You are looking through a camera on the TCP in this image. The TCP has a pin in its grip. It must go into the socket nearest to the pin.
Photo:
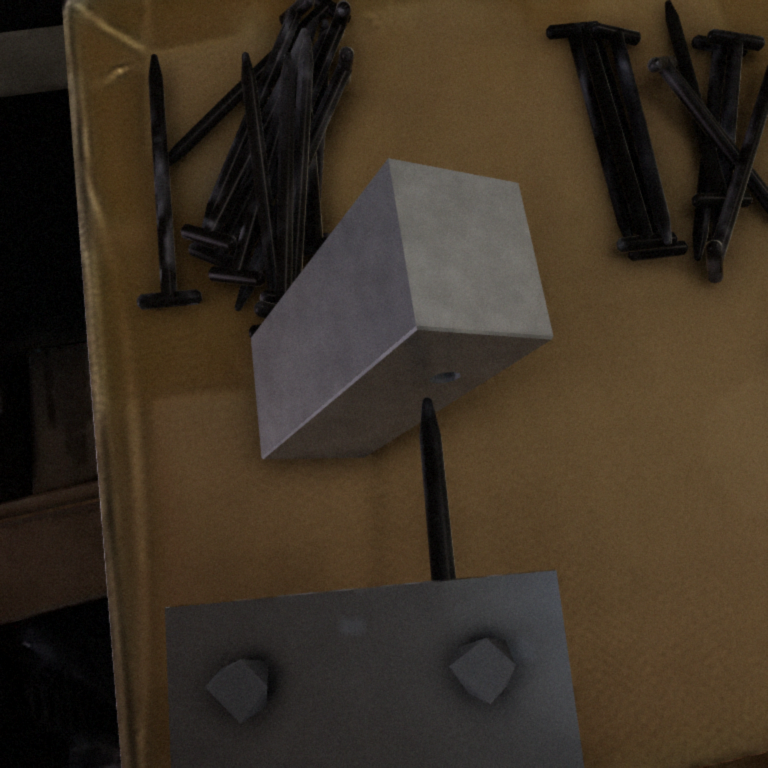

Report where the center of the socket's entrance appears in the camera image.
(444, 377)

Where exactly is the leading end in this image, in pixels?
(426, 398)

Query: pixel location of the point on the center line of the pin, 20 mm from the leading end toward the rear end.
(435, 486)

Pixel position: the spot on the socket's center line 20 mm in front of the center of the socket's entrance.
(460, 466)

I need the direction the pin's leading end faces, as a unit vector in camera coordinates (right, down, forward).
[-0.06, -0.90, 0.42]

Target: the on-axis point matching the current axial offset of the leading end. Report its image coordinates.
(447, 393)

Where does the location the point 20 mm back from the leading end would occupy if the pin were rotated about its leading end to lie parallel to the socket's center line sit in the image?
(441, 488)

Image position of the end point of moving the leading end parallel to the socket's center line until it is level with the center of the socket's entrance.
(424, 382)

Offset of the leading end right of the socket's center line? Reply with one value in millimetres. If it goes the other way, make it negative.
-4.6

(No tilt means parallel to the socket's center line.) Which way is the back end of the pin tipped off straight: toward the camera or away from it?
The back end is tipped toward the camera.

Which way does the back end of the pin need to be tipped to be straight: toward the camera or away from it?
The back end needs to be tipped away from the camera.
